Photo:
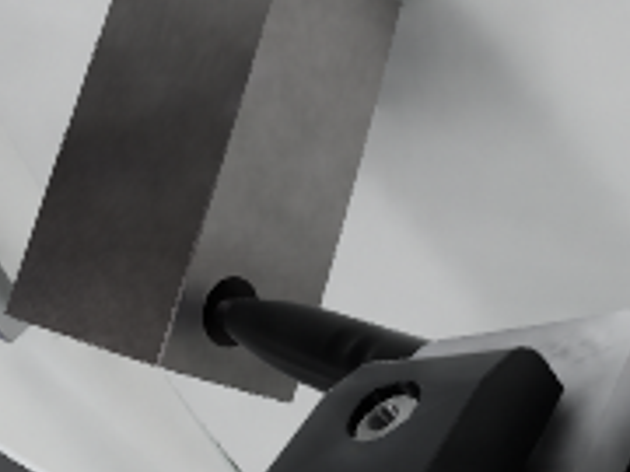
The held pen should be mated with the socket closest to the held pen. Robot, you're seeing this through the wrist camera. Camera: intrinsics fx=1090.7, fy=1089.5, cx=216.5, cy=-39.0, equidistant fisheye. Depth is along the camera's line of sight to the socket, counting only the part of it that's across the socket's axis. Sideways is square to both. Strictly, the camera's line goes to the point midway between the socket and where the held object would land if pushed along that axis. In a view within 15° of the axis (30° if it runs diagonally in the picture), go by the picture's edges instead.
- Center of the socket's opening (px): (231, 312)
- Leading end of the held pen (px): (226, 312)
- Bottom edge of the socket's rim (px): (223, 347)
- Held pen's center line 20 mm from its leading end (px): (293, 338)
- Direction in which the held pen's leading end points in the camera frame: [-0.37, 0.15, 0.92]
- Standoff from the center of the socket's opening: 1 mm
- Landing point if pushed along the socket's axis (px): (220, 311)
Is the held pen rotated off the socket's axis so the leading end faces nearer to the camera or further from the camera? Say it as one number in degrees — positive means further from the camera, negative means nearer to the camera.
17
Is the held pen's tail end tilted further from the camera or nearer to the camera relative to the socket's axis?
Nearer
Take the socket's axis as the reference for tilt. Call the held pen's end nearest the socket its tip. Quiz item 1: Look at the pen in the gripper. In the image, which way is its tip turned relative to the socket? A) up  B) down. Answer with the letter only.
A
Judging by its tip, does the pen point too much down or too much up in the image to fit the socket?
up
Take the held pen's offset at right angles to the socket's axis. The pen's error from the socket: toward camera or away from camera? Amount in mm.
Toward camera, 2 mm.
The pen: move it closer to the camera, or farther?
Farther
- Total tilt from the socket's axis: 17°
